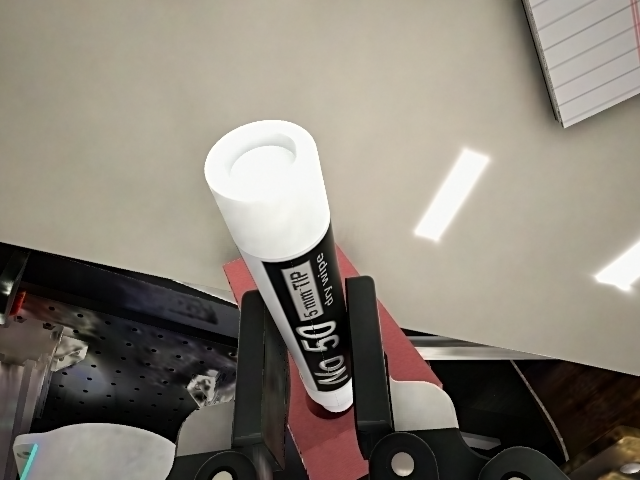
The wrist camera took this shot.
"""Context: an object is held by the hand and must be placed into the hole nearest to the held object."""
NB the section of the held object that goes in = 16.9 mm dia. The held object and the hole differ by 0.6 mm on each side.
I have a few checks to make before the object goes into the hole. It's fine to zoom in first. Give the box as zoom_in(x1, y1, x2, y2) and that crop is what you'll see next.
zoom_in(150, 150, 480, 480)
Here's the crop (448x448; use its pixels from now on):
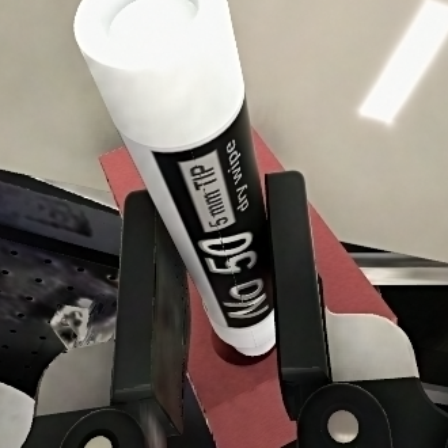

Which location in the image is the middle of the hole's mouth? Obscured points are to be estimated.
(245, 333)

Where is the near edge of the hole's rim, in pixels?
(252, 364)

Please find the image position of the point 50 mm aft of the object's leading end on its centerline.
(221, 231)

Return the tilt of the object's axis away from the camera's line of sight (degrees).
21°

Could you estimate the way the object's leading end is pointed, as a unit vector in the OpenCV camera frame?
[0.14, 0.61, 0.78]

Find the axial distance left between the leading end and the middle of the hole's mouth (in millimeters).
11 mm

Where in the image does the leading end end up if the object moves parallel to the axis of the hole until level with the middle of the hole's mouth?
(258, 353)

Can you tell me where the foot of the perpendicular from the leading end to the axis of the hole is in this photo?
(239, 310)

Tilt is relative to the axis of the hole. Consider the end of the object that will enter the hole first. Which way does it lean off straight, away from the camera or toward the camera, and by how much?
Away from the camera, 11°

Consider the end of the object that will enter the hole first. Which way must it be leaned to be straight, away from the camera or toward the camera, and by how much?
Toward the camera, 11°

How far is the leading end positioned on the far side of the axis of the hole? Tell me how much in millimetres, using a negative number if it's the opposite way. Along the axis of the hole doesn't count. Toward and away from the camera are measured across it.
-7

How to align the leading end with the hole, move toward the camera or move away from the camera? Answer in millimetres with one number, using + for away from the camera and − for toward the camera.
7

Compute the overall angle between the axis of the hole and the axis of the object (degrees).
12°
